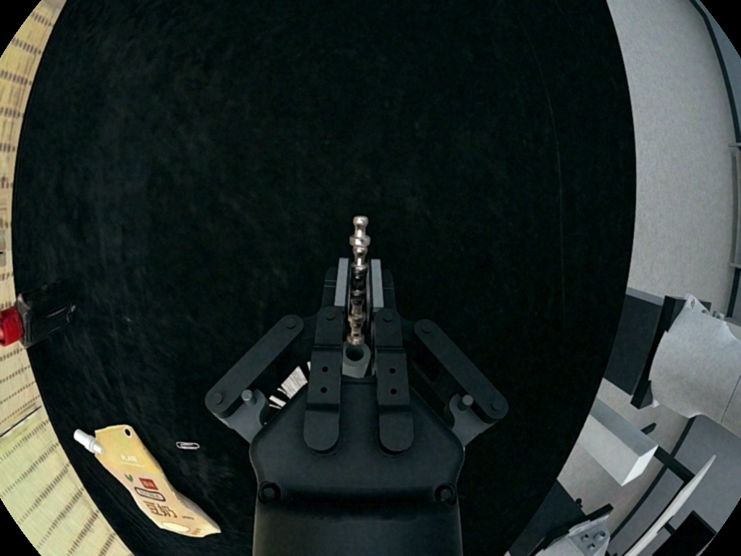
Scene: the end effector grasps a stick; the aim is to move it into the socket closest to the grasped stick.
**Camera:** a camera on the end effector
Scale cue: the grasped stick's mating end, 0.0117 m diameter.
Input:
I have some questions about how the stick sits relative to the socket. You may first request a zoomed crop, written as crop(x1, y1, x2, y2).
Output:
crop(300, 270, 410, 380)
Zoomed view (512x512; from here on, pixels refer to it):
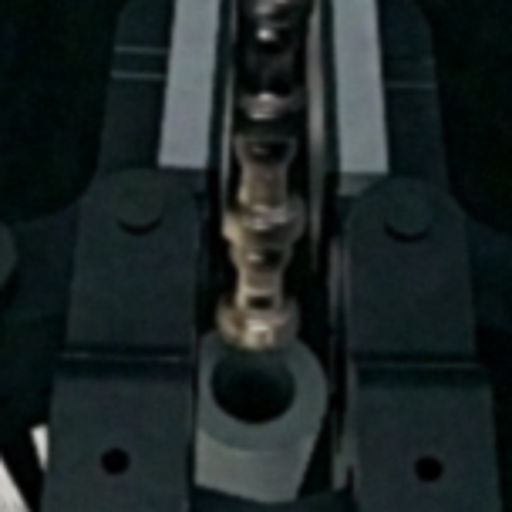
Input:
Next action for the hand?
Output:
Swing the stick's tail end 10° right and 22° closer to the camera, pivoting on its leading end. Move the stick 1.2 mm right and 5.3 mm closer to the camera. Then slide it straight in.
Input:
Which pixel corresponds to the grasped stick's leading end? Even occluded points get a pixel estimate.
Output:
(257, 331)
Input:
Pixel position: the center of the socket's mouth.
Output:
(253, 385)
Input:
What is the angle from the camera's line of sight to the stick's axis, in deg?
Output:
56
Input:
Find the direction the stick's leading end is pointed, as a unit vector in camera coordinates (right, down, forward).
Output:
[-0.05, 0.93, 0.37]
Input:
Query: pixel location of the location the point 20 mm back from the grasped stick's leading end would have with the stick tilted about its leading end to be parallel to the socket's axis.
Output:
(277, 249)
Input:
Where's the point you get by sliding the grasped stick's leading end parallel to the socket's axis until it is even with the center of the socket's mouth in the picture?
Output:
(252, 353)
